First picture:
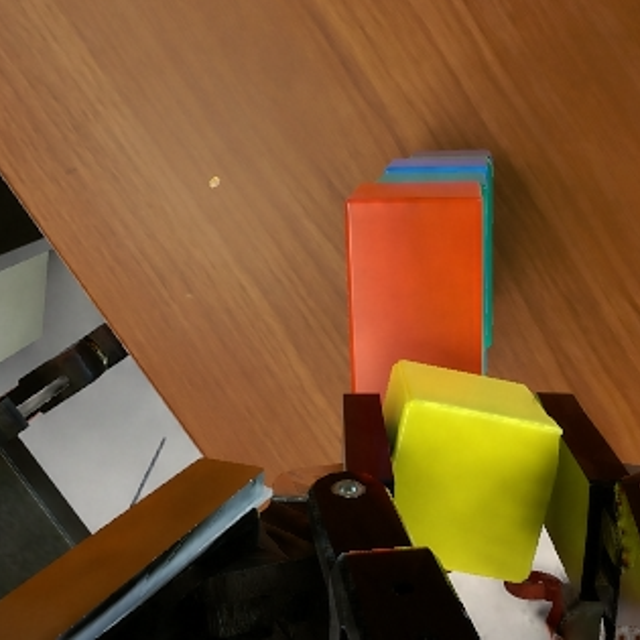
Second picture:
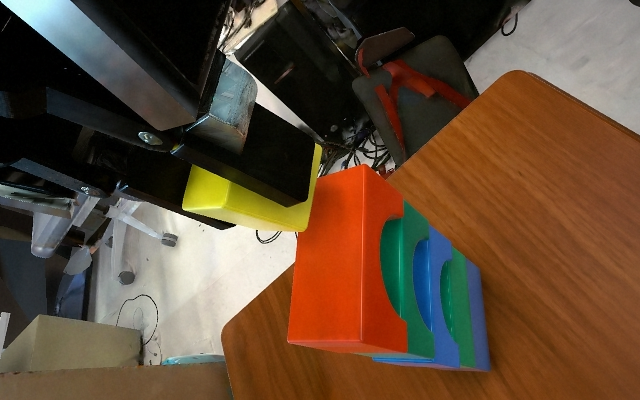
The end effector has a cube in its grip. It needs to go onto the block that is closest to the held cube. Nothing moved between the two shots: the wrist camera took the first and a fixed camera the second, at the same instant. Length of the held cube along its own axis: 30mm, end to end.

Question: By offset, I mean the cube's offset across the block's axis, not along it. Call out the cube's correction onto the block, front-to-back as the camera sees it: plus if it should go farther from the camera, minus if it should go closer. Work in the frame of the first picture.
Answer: -16.7 mm
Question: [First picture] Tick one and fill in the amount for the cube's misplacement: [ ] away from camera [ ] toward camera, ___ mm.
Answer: Away from camera, 16.7 mm
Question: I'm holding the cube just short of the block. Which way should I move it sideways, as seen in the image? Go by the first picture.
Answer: Left.
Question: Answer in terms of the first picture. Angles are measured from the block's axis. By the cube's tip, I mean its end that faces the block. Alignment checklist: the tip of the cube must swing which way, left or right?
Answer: right
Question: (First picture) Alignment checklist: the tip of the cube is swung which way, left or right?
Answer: left
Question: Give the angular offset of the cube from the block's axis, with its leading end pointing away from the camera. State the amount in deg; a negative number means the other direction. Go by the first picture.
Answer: 6
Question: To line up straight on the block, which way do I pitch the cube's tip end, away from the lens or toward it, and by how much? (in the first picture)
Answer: Toward the lens, 6°
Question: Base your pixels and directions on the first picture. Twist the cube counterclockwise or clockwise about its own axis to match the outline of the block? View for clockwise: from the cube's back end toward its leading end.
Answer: Counterclockwise
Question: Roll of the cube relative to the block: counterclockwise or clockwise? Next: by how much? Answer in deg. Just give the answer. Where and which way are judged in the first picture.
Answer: 15° clockwise
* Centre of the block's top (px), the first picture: [415, 334]
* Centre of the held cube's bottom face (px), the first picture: [446, 437]
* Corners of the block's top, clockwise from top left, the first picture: [342, 199], [483, 196], [484, 464], [353, 461]
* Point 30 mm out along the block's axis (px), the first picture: [406, 381]
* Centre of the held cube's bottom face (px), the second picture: [289, 190]
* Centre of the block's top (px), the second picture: [326, 249]
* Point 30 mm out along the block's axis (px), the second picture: [264, 218]
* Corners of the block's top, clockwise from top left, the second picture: [301, 181], [365, 161], [362, 343], [285, 343]
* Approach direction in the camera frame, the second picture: [0.60, 0.38, 0.70]
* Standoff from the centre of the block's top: 14.3 mm
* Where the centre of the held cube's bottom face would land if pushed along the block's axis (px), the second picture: [314, 206]
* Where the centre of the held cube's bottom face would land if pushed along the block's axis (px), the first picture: [447, 411]
